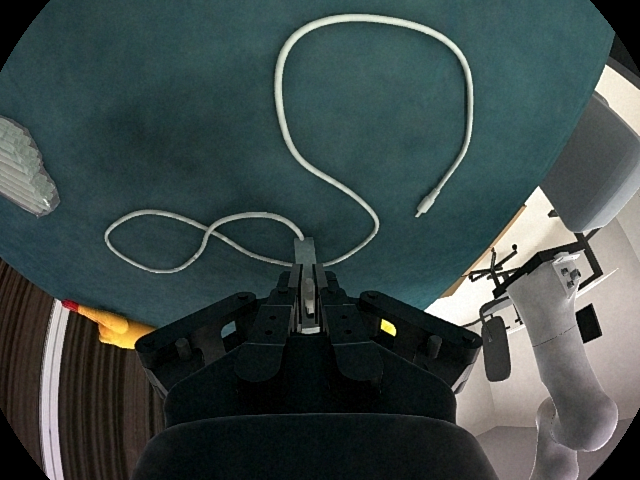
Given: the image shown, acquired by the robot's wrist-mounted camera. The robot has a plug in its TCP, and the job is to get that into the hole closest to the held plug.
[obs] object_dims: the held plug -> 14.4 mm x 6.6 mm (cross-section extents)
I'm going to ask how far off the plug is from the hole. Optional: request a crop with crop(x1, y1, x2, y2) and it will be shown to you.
crop(260, 260, 360, 360)
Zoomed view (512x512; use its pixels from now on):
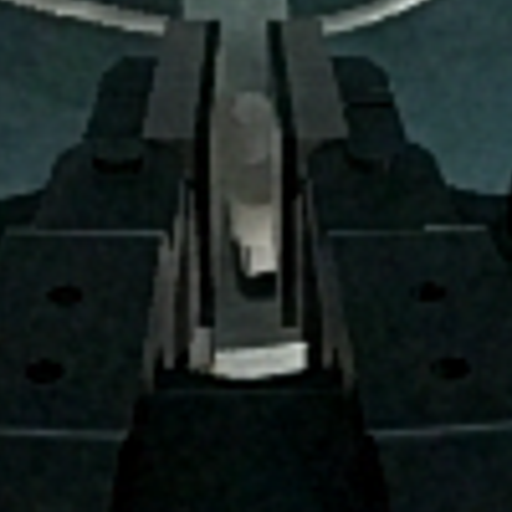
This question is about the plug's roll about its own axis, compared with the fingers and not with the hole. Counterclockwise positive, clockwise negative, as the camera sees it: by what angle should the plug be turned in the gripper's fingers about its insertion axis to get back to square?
-13°
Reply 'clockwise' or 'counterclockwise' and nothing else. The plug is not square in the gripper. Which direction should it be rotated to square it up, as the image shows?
clockwise
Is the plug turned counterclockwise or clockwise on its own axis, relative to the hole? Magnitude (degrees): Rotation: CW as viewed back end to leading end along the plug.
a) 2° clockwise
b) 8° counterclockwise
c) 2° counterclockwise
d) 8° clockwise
b
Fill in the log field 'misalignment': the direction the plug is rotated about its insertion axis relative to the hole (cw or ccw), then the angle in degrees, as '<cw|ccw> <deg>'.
ccw 8
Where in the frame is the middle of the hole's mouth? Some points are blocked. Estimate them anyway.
(263, 240)
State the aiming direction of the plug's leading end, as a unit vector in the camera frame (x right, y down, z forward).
[-0.04, 0.59, 0.81]
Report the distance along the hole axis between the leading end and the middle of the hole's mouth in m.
0.0037 m
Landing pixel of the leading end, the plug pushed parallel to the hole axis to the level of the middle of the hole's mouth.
(252, 239)
